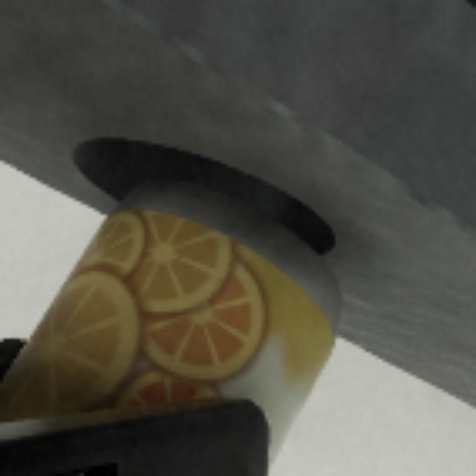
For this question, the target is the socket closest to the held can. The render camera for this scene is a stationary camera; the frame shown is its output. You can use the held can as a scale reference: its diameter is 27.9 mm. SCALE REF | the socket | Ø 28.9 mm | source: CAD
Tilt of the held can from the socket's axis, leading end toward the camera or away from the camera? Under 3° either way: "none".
away
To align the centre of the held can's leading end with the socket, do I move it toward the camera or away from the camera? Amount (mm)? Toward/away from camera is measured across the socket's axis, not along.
toward, 4 mm
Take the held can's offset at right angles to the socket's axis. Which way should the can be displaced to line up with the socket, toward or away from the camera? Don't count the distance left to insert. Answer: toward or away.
toward
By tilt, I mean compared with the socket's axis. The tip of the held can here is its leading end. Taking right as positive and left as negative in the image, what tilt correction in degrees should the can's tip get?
-10°
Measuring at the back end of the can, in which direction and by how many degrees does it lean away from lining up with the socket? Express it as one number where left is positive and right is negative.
+10°
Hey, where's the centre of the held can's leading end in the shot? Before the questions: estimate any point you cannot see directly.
(236, 256)
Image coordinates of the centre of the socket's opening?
(203, 201)
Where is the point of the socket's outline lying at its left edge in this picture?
(71, 155)
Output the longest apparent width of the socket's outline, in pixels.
278 px
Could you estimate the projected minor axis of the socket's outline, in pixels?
77 px
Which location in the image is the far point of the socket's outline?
(194, 235)
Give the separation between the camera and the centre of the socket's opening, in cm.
14.0 cm
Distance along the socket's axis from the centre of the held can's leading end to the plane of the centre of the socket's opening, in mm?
3 mm
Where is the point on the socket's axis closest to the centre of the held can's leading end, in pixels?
(193, 231)
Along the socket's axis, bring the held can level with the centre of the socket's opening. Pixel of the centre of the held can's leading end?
(246, 227)
